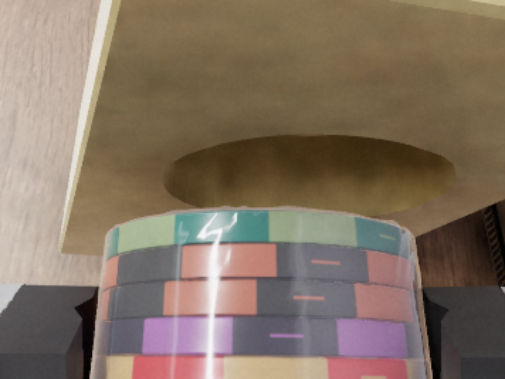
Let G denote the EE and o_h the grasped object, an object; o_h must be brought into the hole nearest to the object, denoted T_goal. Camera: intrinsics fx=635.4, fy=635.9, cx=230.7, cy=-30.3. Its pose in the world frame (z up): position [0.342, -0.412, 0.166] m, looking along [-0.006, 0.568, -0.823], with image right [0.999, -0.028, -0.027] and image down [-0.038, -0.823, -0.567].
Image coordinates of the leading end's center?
(258, 235)
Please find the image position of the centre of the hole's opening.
(306, 185)
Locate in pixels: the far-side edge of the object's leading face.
(263, 258)
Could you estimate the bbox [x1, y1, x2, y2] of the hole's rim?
[161, 134, 455, 221]
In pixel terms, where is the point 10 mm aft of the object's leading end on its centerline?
(259, 319)
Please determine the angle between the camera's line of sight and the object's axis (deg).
80°
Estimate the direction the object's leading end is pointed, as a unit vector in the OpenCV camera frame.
[0.01, -0.85, 0.53]
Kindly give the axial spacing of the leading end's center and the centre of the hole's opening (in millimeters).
8 mm
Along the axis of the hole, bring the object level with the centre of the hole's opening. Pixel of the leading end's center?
(258, 178)
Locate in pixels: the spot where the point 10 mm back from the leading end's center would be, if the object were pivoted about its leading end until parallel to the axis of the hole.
(259, 319)
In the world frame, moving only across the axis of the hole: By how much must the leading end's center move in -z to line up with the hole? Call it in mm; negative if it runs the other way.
3
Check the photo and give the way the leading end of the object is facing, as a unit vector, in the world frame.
[0.04, 1.00, 0.04]
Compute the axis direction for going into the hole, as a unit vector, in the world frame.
[0.04, 1.00, 0.00]
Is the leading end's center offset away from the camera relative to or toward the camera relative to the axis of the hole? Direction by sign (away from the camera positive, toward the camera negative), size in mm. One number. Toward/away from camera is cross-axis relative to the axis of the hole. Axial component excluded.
-4
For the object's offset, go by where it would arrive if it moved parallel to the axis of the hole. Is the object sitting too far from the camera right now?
No
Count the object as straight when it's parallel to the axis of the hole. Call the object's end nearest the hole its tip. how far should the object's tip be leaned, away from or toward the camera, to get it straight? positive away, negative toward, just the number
+2°
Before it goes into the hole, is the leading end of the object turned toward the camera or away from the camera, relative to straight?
toward
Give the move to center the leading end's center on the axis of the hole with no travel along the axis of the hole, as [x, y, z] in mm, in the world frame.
[7.1, -0.3, -3.2]
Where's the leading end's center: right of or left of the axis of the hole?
left
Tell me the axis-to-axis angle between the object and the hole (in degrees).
2°
